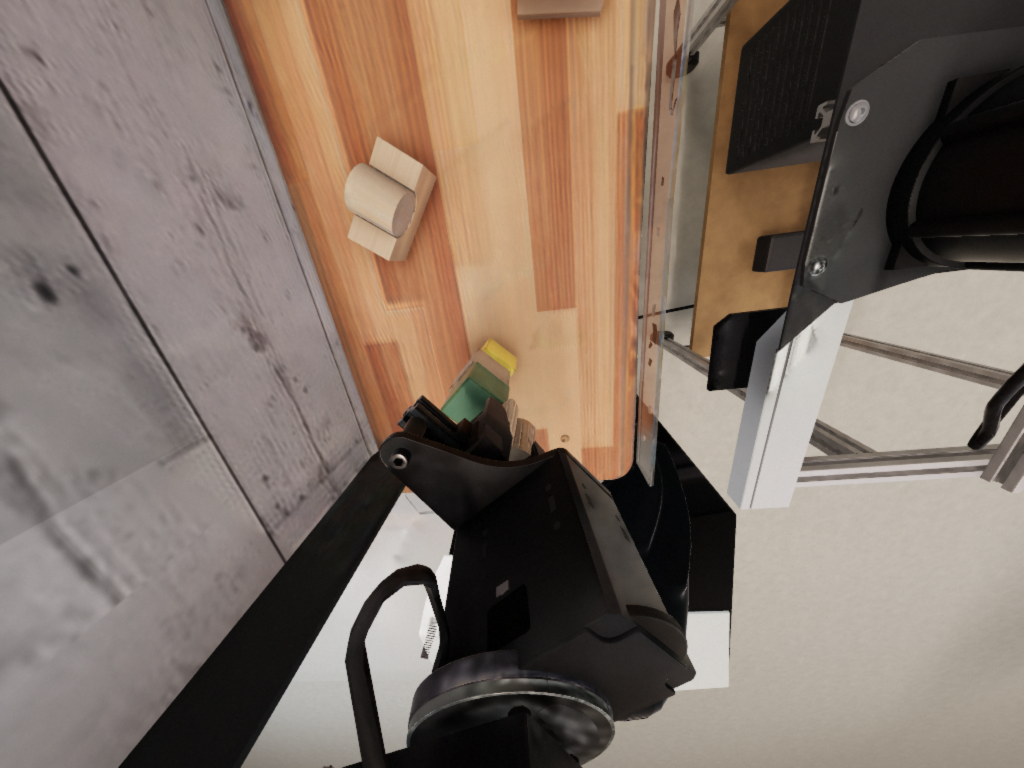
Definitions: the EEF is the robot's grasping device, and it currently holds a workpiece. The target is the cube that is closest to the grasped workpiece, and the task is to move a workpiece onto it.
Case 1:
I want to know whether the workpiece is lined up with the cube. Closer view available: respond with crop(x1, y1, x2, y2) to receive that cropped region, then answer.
crop(370, 300, 610, 540)
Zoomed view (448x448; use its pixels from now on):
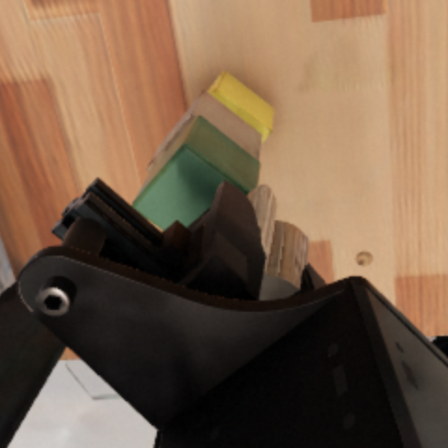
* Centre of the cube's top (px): (193,204)
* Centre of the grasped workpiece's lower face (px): (255,227)
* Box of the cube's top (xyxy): [128, 142, 258, 260]
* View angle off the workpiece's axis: 37°
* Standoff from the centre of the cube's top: 6.6 mm
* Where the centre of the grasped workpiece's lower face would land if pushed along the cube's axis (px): (256,216)
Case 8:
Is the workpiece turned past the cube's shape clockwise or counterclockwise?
clockwise
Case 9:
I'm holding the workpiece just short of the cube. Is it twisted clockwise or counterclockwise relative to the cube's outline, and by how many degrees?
Clockwise, 16 degrees.
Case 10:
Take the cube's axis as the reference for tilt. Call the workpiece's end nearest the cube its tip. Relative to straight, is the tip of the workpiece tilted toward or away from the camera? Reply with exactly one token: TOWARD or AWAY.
TOWARD
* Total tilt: 8°
